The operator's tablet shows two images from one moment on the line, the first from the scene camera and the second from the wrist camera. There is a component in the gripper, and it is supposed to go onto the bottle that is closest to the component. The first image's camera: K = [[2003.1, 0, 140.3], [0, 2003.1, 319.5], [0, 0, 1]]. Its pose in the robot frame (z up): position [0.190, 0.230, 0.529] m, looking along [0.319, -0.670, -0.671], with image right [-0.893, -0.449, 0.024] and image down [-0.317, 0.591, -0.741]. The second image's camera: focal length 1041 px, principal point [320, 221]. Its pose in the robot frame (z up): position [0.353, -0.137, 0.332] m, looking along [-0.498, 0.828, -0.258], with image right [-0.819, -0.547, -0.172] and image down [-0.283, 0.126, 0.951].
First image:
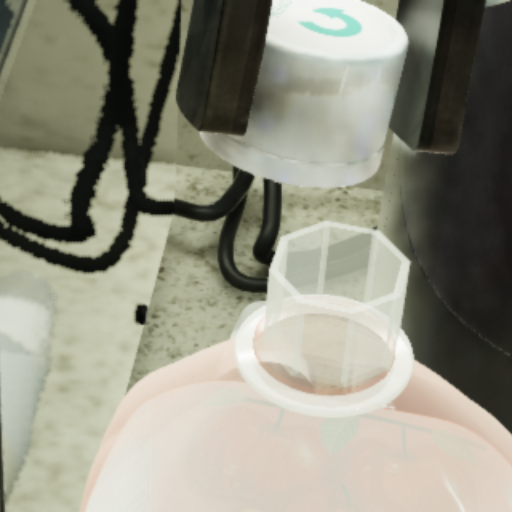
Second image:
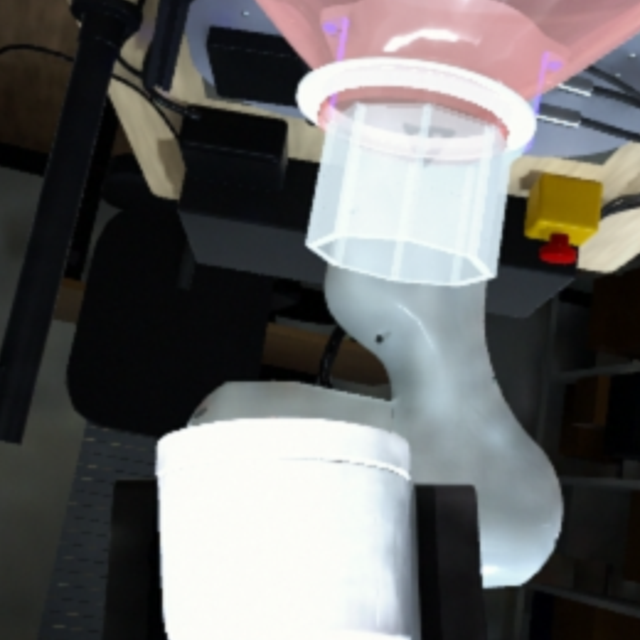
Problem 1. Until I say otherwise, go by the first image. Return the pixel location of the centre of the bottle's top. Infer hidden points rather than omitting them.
[340, 266]
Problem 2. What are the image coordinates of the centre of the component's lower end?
[289, 144]
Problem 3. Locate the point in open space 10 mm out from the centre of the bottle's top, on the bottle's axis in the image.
[345, 222]
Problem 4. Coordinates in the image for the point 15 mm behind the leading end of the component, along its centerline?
[308, 63]
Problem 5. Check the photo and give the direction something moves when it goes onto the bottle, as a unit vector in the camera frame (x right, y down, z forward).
[-0.02, 0.74, 0.67]
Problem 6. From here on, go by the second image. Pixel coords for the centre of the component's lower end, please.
[283, 445]
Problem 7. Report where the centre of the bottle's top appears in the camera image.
[401, 261]
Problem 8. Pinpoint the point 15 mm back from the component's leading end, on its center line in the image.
[282, 572]
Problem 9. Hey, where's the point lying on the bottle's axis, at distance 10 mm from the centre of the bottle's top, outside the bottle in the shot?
[389, 335]
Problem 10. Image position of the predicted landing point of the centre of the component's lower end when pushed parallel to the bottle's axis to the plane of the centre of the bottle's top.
[319, 244]
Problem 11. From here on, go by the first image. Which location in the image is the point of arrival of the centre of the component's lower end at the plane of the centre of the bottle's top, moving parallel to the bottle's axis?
[278, 263]
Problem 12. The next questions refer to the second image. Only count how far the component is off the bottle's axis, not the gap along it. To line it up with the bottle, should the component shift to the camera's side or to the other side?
the other side
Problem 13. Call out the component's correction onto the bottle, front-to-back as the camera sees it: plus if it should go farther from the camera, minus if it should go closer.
+1.8 mm
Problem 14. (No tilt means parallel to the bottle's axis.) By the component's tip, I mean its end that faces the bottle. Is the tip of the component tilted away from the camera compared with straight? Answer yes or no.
yes
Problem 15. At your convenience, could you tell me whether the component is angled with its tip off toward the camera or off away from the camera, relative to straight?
Away
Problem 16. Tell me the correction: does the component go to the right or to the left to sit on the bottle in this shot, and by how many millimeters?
To the right, 10.9 millimeters
